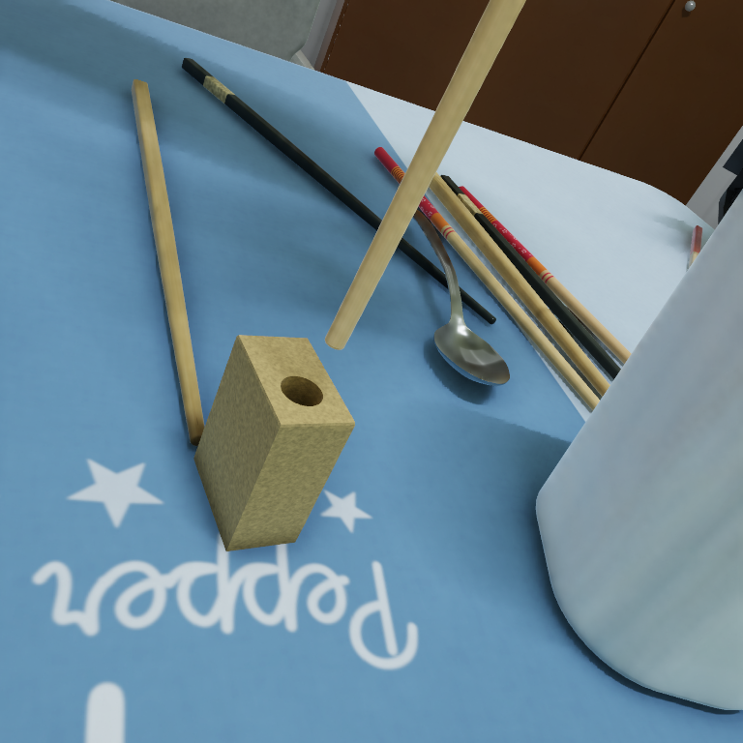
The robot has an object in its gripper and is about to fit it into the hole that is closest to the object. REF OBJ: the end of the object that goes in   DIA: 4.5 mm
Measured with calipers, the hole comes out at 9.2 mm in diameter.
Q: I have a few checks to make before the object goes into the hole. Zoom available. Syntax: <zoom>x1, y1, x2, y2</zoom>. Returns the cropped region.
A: <zoom>200, 180, 470, 450</zoom>
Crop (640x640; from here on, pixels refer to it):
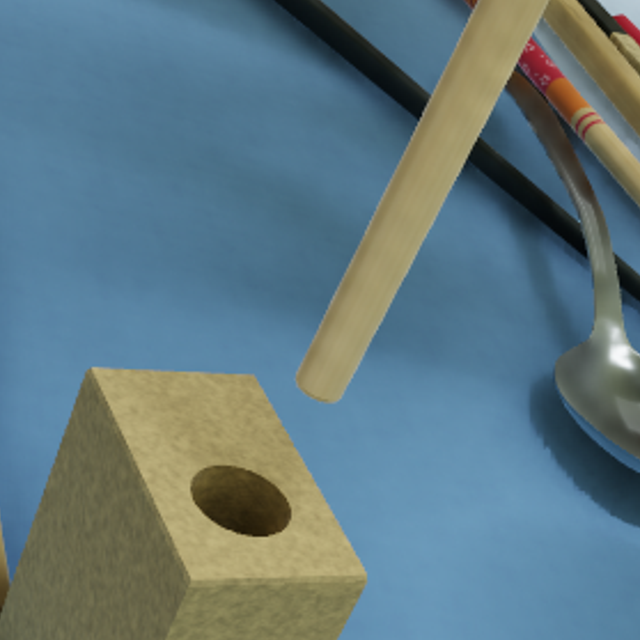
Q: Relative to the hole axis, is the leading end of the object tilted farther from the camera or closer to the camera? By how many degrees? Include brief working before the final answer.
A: If it were straight, the object would be seen about 58° from end-on
It's seen about 66° from end-on
Its tail end leans 66 - 58 = 8° farther from the camera, so its leading end points closer to the camera
Answer: Closer, 8 degrees
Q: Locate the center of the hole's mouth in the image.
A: (241, 500)
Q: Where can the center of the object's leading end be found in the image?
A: (315, 391)
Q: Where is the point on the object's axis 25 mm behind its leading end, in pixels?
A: (451, 123)
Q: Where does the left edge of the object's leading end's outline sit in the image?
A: (292, 380)
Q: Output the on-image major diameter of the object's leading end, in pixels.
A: 51 px
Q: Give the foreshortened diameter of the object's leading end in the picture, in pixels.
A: 20 px
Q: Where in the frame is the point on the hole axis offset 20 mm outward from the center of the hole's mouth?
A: (322, 315)
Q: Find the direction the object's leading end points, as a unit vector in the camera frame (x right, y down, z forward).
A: [-0.44, 0.80, 0.41]
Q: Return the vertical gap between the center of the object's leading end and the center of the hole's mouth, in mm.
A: 13.2 mm
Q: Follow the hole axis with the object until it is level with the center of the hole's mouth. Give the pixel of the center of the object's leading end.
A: (262, 509)
